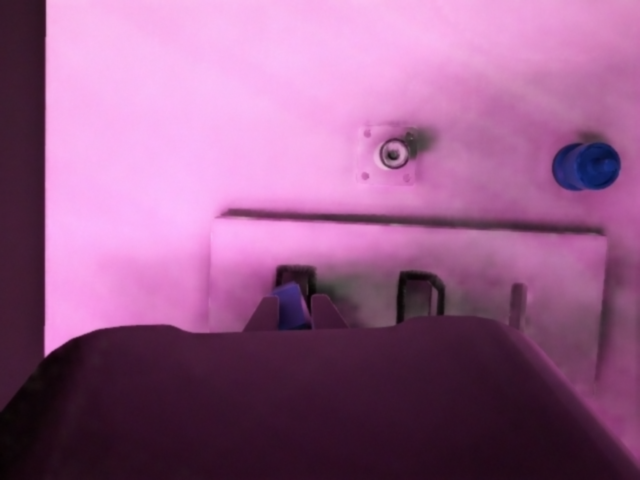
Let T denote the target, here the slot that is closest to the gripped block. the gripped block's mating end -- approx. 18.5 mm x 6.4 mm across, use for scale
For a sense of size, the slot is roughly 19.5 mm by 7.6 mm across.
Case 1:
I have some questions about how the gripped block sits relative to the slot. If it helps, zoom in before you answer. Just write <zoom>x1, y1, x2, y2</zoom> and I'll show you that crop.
<zoom>230, 230, 380, 380</zoom>
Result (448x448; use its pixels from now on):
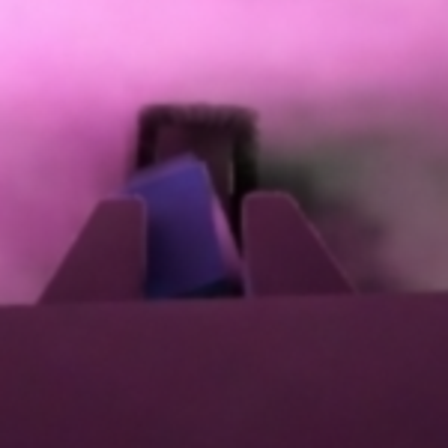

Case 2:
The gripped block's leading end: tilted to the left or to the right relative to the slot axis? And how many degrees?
Left, 1°

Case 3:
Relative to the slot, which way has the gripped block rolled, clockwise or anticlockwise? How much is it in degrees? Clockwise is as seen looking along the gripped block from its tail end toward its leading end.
Anticlockwise, 23°

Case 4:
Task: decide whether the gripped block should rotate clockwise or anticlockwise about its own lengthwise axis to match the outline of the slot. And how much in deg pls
Clockwise, 23°

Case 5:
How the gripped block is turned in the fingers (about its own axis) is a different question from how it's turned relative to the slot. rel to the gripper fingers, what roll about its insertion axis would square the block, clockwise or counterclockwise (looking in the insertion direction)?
clockwise

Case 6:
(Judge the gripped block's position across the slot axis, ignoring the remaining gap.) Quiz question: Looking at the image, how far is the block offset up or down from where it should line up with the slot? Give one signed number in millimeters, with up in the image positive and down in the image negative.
-1.8 mm

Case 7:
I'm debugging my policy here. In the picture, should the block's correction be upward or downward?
Upward

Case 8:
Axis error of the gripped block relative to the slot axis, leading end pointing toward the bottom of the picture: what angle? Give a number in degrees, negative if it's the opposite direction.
-6

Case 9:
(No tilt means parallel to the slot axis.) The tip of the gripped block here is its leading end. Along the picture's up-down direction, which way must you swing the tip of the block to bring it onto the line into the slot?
Downward
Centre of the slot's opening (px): (191, 225)
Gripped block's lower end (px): (194, 247)
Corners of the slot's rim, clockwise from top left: (156, 125), (235, 128), (226, 324), (148, 321)
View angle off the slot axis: 12°
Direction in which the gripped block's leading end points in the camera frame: [-0.04, -0.20, 0.98]

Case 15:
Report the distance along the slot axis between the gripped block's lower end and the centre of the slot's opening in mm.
Can't tell exactly from nearly end-on: probably 0 to 17 mm. A look from the side would settle it.
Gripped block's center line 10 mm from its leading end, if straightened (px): (193, 271)
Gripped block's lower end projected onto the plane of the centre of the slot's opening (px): (195, 243)
